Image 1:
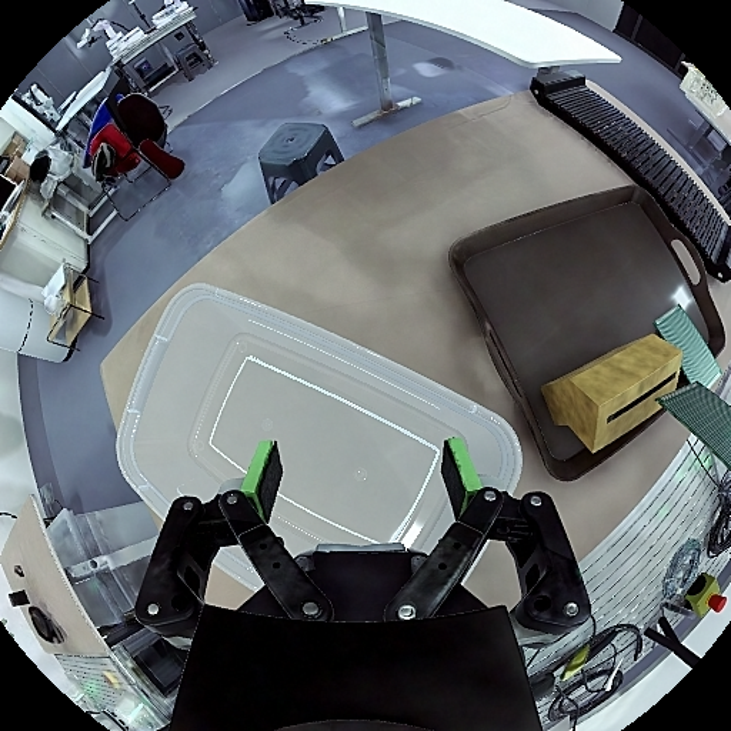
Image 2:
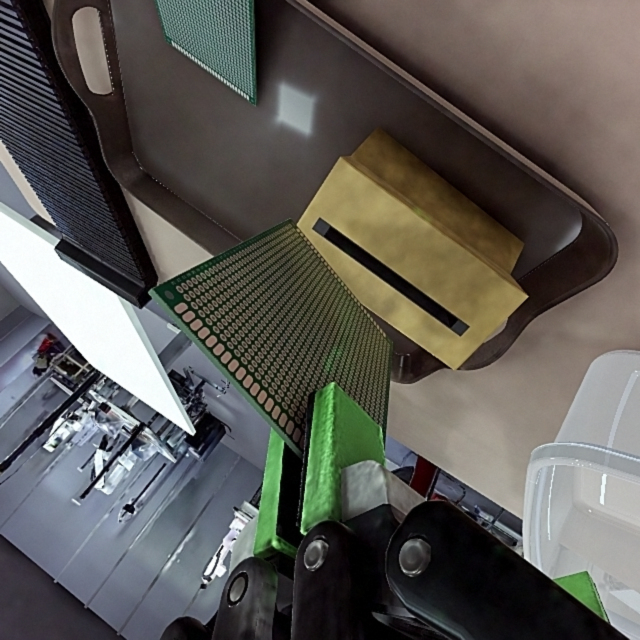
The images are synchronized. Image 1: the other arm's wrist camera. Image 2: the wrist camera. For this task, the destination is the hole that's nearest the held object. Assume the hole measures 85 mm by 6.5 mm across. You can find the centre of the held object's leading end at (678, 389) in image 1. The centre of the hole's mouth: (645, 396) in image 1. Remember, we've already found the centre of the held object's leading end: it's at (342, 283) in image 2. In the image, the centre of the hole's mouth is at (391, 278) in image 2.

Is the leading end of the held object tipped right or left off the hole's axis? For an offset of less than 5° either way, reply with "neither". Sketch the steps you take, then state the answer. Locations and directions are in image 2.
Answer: Leading end at (342, 283)
50 mm back along its center line: (323, 318)
If it were straight, that would be at (324, 319)
The difference has a component of 0.6 px left
At about 2.59 px/mm, that's 0.6 / 2.59 = 0.2 mm
Its back end leans asin(0.2 / 50) = 0° that way
=> neither

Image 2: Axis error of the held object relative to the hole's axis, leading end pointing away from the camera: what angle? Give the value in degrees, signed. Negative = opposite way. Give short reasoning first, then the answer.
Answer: Leading end at (342, 283)
50 mm back along its center line: (323, 318)
If it were straight, that would be at (324, 319)
The difference has a component of 1.5 px towards the camera
At about 2.39 px/mm, that's 1.5 / 2.39 = 0.6 mm
Its back end leans asin(0.6 / 50) = 1° that way, so its leading end points away from the camera
=> 1

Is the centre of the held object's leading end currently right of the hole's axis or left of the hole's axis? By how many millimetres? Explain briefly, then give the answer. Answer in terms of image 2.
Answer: Leading end at (342, 283), hole at (391, 278)
Gap along the axis ≈ 22.8 mm
Pushed straight in, it lands at (348, 271)
Its miss has a component of 43.6 px left
Scale that way ≈ 1.86 px/mm
Offset = 43.6 / 1.86 = 23.4 mm
=> left, 23.4 mm

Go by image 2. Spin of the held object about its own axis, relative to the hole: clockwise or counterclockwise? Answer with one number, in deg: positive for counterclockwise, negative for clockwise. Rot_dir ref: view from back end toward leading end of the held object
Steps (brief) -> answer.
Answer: Across its leading end, its midline runs from (289, 219) to (391, 343)
Matched to the hole, that would run from (275, 235) to (407, 329)
So it's rolled about 15° clockwise
=> -15
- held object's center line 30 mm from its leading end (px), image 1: (702, 408)
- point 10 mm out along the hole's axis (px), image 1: (652, 402)
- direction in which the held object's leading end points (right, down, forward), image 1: [-0.08, -0.45, 0.89]
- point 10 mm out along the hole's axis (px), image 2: (390, 283)
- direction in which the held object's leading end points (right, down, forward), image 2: [0.19, -0.35, 0.92]
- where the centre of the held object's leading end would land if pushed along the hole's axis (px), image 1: (660, 376)
